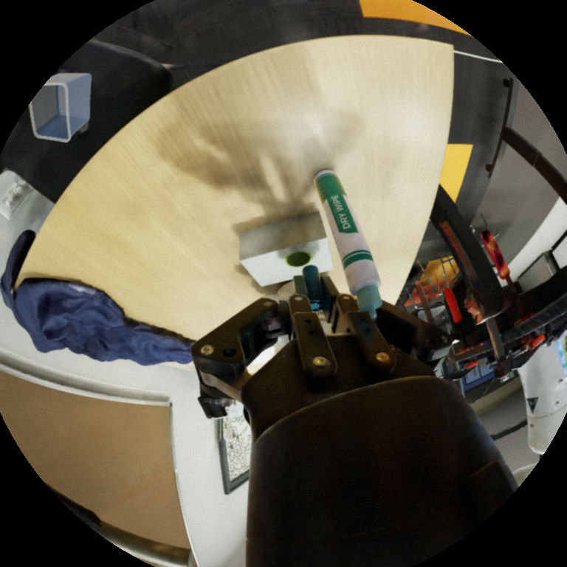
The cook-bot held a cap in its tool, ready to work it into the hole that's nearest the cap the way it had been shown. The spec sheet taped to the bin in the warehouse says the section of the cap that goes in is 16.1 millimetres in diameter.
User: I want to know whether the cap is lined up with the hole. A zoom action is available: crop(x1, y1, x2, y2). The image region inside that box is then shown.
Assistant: crop(250, 230, 350, 330)
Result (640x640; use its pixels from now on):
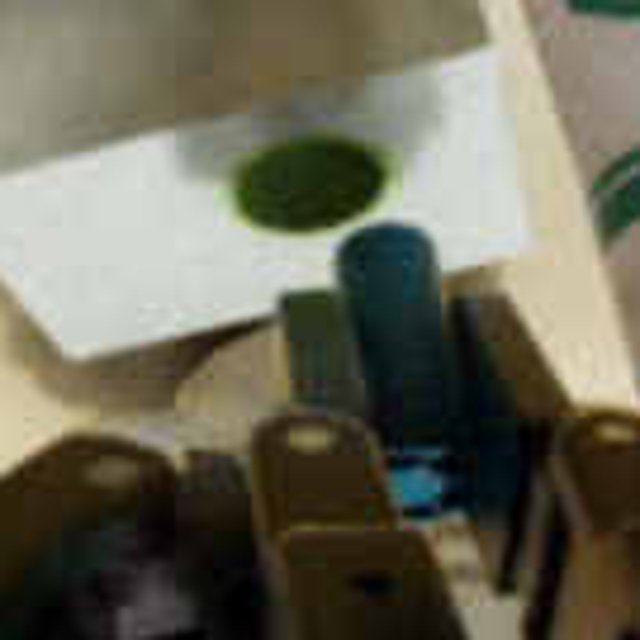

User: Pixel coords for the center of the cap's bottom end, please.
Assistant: (385, 254)

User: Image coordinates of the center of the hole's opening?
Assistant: (310, 188)

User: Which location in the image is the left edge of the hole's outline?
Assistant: (233, 202)

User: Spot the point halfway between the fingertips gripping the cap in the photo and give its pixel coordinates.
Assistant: (386, 364)

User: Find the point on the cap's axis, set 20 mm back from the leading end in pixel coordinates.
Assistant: (396, 381)

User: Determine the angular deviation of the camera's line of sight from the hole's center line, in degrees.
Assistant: 55

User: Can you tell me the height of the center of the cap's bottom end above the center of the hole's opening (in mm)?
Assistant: 11.1

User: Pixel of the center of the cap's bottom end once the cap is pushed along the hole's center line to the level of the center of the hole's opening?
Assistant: (372, 186)

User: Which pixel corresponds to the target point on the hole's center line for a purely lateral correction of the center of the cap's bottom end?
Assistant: (321, 257)

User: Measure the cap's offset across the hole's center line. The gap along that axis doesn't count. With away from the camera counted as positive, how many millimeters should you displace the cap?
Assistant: -2.0 mm

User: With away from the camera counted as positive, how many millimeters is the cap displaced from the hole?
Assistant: 2.0 mm

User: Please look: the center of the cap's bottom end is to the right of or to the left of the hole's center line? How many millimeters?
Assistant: 8.4 mm right

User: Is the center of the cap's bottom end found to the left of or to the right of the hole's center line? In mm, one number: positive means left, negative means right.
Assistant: -8.4

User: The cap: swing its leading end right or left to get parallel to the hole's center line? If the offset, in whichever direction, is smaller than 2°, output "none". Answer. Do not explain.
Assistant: left

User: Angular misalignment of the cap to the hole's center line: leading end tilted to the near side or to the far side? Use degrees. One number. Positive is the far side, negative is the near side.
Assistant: 7
